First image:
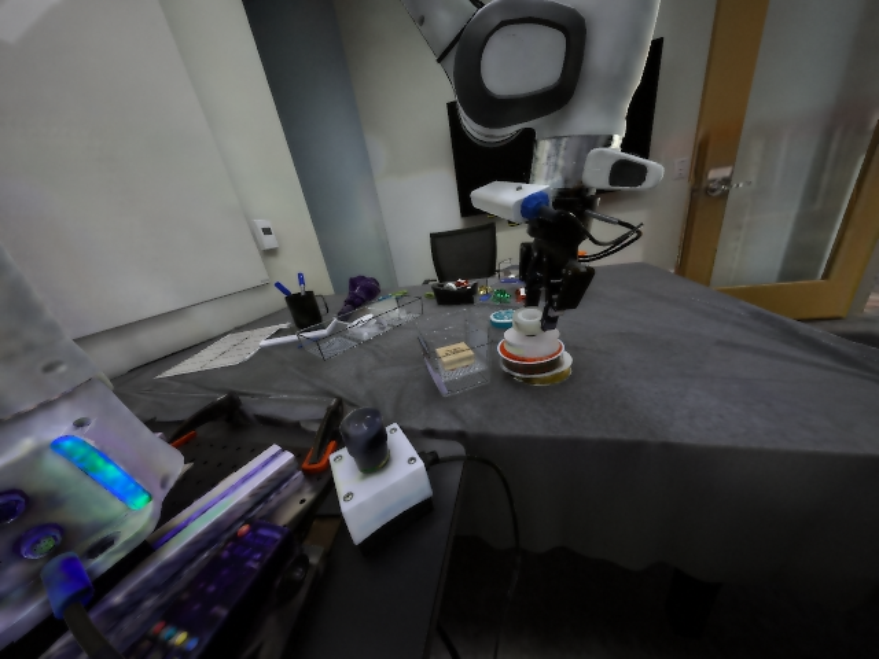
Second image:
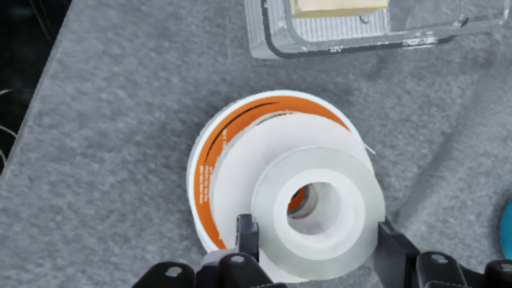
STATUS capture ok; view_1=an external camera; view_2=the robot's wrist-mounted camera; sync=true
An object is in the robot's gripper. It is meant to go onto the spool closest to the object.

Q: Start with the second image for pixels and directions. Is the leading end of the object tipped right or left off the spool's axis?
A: right
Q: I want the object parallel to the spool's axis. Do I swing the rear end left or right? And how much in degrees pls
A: right, 11 deg
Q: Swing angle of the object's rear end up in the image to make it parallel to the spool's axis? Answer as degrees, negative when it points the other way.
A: -3
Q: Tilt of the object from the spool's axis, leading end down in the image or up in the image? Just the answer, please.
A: down
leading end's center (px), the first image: (530, 325)
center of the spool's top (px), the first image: (530, 333)
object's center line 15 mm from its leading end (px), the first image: (530, 317)
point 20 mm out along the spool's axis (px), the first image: (530, 321)
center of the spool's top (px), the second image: (299, 199)
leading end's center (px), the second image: (310, 206)
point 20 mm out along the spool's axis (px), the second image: (314, 209)
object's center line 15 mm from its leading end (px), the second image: (317, 212)
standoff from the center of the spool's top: 1.40 cm
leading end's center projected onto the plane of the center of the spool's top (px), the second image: (300, 199)
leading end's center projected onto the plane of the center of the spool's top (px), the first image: (530, 333)
